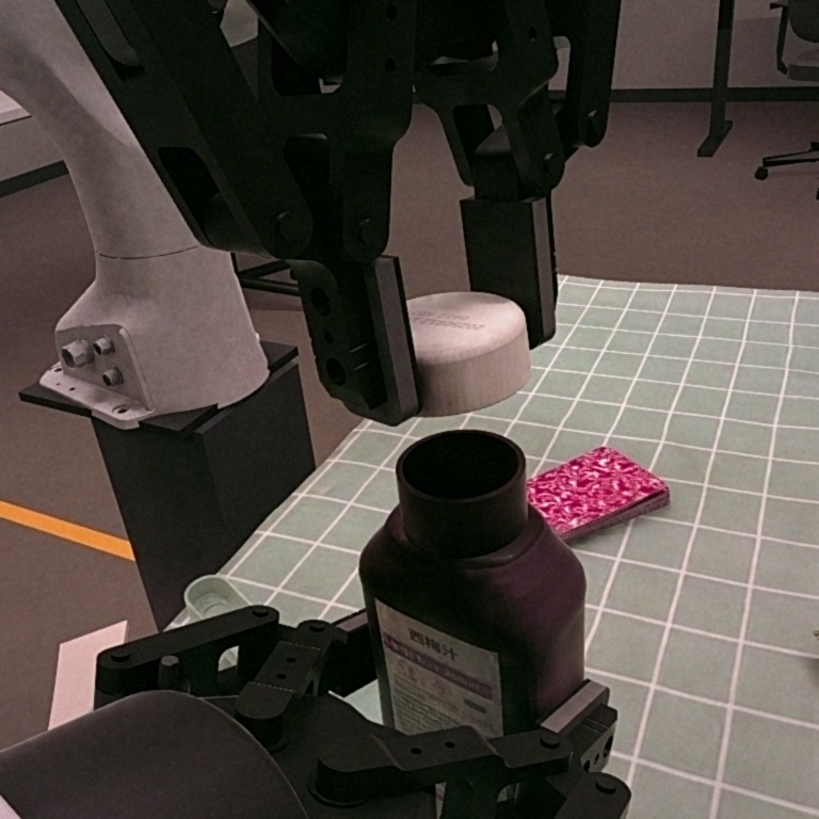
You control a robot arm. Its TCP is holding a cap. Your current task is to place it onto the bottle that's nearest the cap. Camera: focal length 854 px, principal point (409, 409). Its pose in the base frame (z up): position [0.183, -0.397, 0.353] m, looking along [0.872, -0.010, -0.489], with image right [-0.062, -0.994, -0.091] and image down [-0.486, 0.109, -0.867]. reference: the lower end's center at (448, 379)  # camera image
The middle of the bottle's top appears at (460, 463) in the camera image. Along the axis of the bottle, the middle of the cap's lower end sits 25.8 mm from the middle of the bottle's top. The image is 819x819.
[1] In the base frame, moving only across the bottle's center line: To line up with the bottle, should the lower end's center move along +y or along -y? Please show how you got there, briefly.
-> Move right ≈ 1.5 mm, along [-0.07, -1.00, 0.00]
Move farther from the camera ≈ 1.1 mm, along [1.00, -0.07, 0.00]
y: 1.5 × -1.0 + 1.1 × -0.07 = -1.6 mm
Answer: -y

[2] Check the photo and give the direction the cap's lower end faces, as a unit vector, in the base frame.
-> [-0.06, -0.06, -1.00]

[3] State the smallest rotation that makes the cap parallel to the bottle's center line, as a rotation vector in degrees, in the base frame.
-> [4, -4, 0]

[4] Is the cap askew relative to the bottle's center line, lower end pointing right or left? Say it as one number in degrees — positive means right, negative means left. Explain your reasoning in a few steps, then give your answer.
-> Lower end at (448, 379)
10 mm back along its center line: (442, 342)
If it were straight, that would be at (445, 343)
The difference has a component of 2.7 px left
At about 4.1 px/mm, that's 2.7 / 4.1 = 0.7 mm
Its top leans asin(0.7 / 10) = 4° that way, so its lower end points right
Answer: +4

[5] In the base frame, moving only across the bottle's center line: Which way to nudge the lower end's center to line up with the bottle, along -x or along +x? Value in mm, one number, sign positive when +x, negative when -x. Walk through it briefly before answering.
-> Move right ≈ 1.5 mm, along [-0.07, -1.00, 0.00]
Move farther from the camera ≈ 1.1 mm, along [1.00, -0.07, 0.00]
x: 1.5 × -0.07 + 1.1 × 1.0 = 1.0 mm
Answer: +1.0

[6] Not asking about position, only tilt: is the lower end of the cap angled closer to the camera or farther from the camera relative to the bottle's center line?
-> closer

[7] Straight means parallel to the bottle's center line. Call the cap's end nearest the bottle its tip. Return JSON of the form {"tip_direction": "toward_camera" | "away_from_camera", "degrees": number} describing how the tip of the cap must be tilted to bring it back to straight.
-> {"tip_direction": "away_from_camera", "degrees": 3}

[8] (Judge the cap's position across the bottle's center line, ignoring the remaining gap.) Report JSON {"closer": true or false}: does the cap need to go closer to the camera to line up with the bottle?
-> {"closer": false}

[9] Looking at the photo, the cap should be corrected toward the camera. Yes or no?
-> No

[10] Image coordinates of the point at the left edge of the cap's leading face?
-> (365, 390)

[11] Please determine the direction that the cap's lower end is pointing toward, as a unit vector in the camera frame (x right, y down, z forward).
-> [0.15, 0.89, 0.43]

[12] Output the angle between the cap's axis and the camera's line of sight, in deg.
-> 66°

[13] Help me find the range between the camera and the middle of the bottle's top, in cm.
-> 22.7 cm

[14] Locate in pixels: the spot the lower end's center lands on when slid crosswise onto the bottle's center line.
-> (453, 377)

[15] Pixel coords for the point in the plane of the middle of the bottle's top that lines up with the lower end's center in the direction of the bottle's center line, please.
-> (454, 465)

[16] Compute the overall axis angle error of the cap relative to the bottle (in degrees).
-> 5°
